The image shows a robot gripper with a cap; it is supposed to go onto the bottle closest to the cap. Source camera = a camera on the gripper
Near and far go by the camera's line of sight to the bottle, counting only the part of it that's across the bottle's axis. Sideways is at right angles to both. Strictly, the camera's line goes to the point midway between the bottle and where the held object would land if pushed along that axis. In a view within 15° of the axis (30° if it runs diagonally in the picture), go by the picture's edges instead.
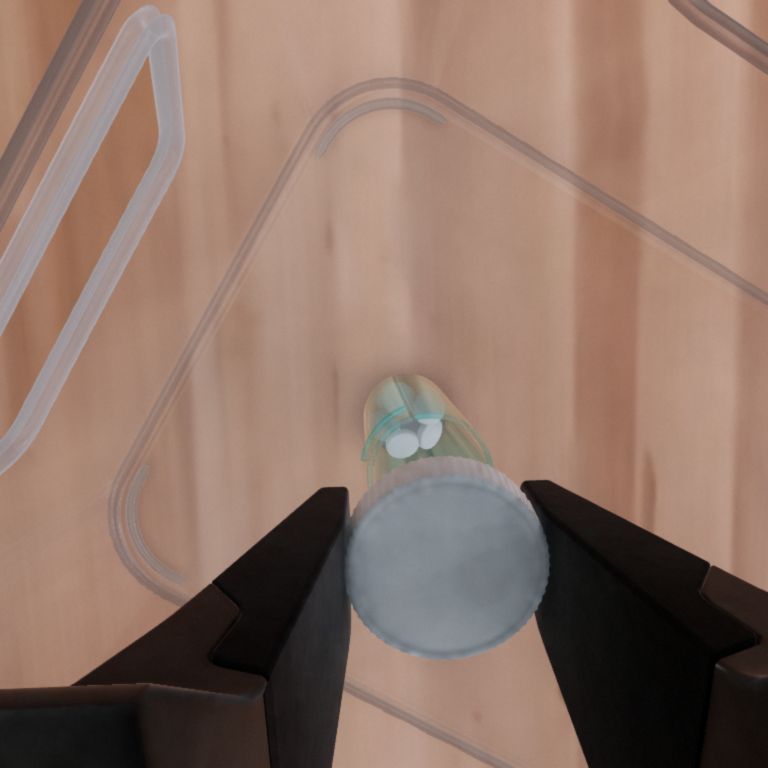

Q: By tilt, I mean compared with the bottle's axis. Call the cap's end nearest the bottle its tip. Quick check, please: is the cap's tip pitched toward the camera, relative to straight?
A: Yes
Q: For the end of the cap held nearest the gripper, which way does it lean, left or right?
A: left
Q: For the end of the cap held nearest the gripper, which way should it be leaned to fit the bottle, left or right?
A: right
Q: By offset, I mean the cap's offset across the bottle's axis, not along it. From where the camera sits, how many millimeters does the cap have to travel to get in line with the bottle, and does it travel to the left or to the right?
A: 2.1 mm, to the right
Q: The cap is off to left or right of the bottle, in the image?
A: Left
